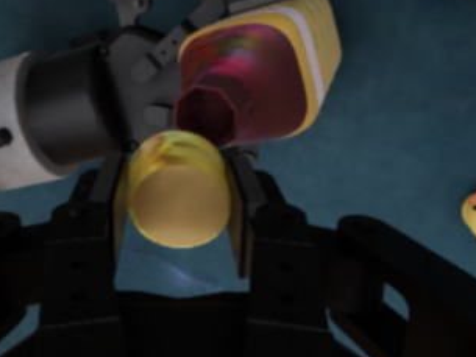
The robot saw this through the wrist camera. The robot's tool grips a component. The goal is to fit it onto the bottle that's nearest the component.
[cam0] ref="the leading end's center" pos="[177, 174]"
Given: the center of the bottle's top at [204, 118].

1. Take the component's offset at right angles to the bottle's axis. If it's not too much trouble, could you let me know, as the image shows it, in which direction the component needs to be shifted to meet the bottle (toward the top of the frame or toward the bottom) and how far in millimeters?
Toward the top of the frame, 13 mm
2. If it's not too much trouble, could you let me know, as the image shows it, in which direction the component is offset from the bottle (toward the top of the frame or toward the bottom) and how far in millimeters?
Toward the bottom of the frame, 13 mm
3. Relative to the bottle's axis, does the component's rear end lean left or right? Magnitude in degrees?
23° right
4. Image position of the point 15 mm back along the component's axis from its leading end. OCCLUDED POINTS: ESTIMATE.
[177, 194]
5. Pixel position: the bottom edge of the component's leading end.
[176, 217]
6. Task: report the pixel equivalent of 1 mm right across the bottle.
2.5
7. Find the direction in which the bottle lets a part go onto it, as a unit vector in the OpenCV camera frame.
[0.40, -0.27, 0.88]
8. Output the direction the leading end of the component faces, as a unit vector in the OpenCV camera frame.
[0.00, -0.28, 0.96]
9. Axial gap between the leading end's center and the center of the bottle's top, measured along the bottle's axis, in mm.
25 mm
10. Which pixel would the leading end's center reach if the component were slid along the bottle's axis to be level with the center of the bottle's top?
[201, 148]
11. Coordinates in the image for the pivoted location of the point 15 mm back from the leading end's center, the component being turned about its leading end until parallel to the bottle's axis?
[159, 193]
